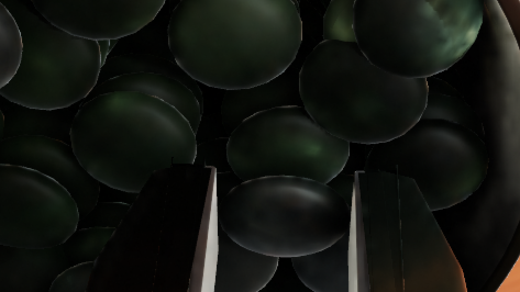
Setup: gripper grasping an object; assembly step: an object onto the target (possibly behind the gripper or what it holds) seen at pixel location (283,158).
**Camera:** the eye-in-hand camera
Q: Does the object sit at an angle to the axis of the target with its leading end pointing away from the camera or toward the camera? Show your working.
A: If it were straight, the object would be seen about 42° from end-on
It's seen about 59° from end-on
Its rear end leans 59 - 42 = 17° away from the camera, so its leading end points toward the camera
So: toward
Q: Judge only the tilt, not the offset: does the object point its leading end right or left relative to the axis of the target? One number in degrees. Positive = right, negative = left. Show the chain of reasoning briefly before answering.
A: Leading end at [285, 206]
10 mm back along its center line: [282, 261]
If it were straight, that would be at [283, 249]
The difference has a component of 0.8 px left
At about 6.48 px/mm, that's 0.8 / 6.48 = 0.1 mm
Its rear end leans asin(0.1 / 10) = 1° that way, so its leading end points right
So: +1
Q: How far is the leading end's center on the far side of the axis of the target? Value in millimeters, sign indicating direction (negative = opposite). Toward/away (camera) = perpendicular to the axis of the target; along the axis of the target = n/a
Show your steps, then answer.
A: Leading end at [285, 206], target at [283, 158]
Gap along the axis ≈ 9.8 mm
Pushed straight on, it lands at [286, 167]
Its miss has a component of 9.1 px away from the camera
Scale that way ≈ 4.59 px/mm
Offset = 9.1 / 4.59 = 2.0 mm
So: +2.0
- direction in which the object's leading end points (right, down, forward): [-0.02, -0.84, 0.54]
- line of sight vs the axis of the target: 40°
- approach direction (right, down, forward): [-0.06, -0.64, 0.76]
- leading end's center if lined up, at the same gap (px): [281, 197]
